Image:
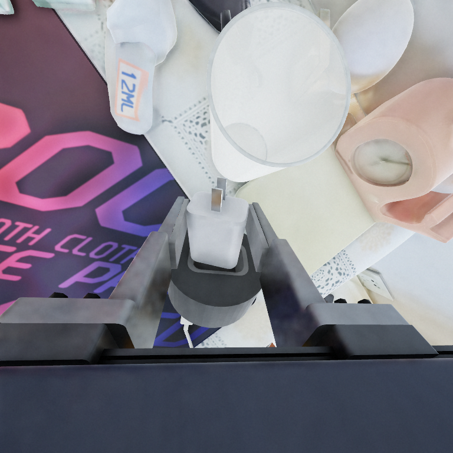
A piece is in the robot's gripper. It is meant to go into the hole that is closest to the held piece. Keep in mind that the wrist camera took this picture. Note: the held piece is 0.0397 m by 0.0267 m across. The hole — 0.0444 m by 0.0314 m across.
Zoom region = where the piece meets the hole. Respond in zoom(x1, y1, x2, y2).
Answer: zoom(130, 160, 280, 310)
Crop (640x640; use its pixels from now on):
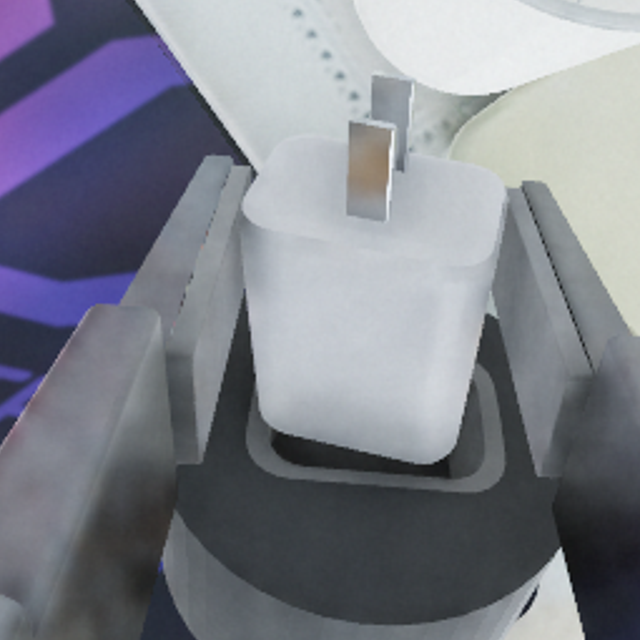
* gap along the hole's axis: 3.1 mm
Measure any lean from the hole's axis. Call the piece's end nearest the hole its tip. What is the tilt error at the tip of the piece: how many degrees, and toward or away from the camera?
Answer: 6° away from the camera
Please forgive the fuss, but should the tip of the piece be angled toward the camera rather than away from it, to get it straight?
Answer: Yes
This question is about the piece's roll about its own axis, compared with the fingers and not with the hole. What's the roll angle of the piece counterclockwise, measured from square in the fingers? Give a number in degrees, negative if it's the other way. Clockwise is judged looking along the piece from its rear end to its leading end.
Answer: -14
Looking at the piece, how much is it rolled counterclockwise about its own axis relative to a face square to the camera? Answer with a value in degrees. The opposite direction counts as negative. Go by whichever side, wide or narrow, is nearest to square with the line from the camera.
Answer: -12
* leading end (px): (365, 399)
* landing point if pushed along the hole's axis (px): (363, 409)
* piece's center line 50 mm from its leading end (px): (377, 211)
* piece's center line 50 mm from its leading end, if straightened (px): (411, 199)
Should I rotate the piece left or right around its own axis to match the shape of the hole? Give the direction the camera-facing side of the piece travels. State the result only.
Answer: right
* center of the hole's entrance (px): (379, 409)
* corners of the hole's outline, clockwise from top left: (280, 343), (474, 364), (490, 482), (263, 463)
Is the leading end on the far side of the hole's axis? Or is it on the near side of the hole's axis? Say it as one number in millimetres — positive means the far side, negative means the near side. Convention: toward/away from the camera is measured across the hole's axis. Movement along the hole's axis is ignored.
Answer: -1.1
